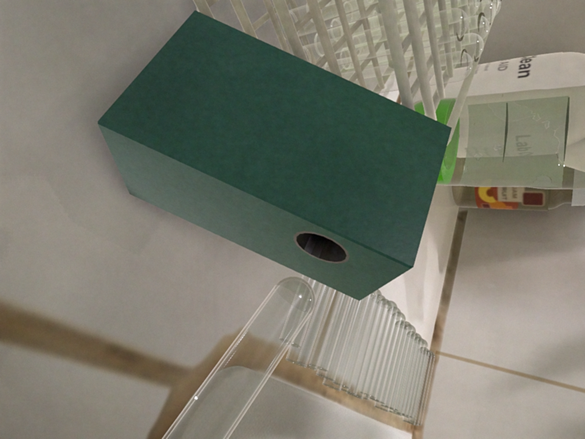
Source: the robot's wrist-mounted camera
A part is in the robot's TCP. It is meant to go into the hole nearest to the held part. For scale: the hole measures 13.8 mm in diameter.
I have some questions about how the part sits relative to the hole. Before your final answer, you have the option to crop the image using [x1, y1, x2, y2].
[130, 149, 420, 439]
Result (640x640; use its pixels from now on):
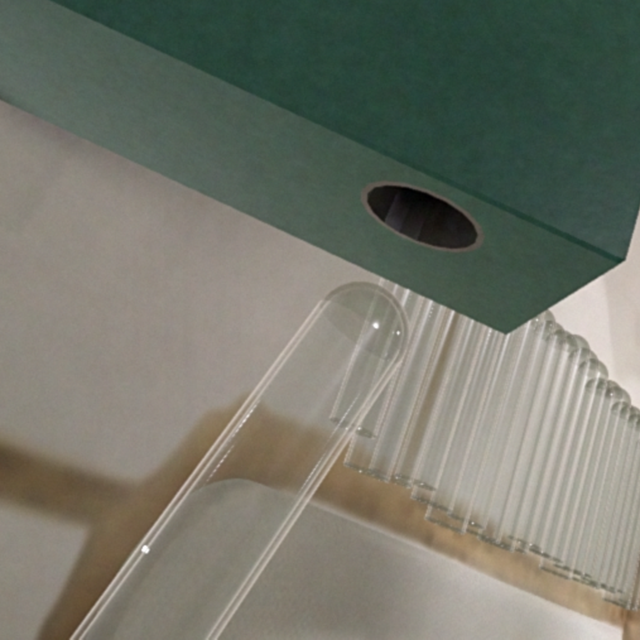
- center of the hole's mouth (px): (421, 218)
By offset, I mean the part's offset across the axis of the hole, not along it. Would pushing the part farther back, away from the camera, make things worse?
Yes
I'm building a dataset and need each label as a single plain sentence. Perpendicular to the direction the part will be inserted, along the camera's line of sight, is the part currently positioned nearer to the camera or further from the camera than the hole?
It is positioned further from the camera.
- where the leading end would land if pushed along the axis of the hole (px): (414, 228)
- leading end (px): (387, 292)
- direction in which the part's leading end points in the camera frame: [0.57, -0.72, 0.41]
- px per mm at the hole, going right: 8.6
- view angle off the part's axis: 72.4°
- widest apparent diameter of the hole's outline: 118 px
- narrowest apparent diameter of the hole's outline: 48 px
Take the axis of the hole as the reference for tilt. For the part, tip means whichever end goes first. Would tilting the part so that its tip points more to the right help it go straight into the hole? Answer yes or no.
no
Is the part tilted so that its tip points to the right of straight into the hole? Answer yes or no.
yes
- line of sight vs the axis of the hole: 66.1°
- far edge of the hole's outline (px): (412, 239)
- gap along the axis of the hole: 8.8 mm
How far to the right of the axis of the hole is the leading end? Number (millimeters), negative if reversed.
-0.3
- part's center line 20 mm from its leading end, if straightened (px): (317, 460)
